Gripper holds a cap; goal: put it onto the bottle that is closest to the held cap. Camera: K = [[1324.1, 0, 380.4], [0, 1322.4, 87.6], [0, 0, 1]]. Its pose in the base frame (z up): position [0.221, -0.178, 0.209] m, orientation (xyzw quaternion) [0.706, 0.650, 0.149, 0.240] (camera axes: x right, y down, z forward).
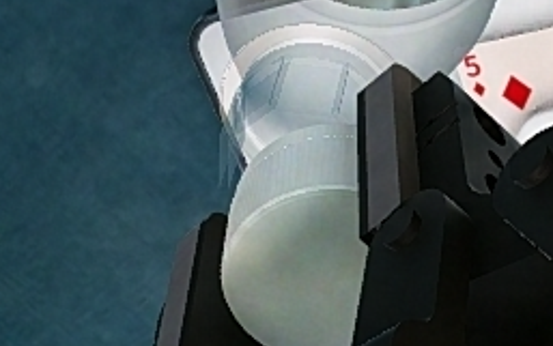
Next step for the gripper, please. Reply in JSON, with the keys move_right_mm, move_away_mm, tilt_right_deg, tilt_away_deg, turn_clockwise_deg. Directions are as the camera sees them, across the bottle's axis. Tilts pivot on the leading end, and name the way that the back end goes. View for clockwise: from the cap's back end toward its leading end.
{"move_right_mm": -6.9, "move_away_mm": -1.7, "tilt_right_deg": -6, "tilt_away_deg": 3, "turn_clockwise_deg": 0}

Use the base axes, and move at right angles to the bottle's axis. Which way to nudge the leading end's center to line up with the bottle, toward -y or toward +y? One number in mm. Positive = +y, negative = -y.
-6

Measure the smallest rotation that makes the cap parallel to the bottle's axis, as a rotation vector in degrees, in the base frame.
[6, 1, 0]

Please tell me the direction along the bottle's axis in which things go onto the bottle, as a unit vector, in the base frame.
[0.00, 0.00, -1.00]

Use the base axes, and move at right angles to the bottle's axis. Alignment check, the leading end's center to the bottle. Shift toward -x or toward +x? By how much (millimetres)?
4 mm -x
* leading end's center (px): (339, 211)
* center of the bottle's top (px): (299, 173)
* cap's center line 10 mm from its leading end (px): (337, 253)
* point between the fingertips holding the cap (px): (333, 214)
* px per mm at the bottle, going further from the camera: 5.4
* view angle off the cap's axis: 36°
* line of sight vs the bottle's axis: 37°
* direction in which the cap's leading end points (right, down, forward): [-0.01, -0.51, 0.86]
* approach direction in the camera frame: [0.10, -0.53, 0.84]
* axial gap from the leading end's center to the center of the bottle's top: 4 mm
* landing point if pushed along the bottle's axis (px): (342, 193)
